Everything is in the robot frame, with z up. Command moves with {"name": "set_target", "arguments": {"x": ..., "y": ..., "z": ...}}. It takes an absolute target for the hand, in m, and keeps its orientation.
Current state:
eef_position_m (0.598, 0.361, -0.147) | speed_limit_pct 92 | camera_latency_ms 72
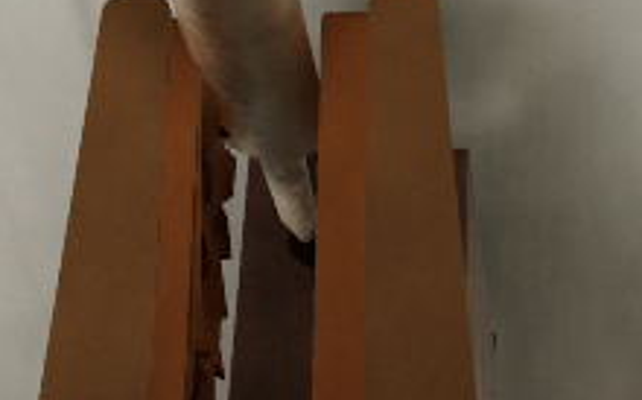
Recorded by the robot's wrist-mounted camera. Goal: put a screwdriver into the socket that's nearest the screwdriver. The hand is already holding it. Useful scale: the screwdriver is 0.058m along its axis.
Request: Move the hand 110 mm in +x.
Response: {"name": "set_target", "arguments": {"x": 0.708, "y": 0.361, "z": -0.147}}
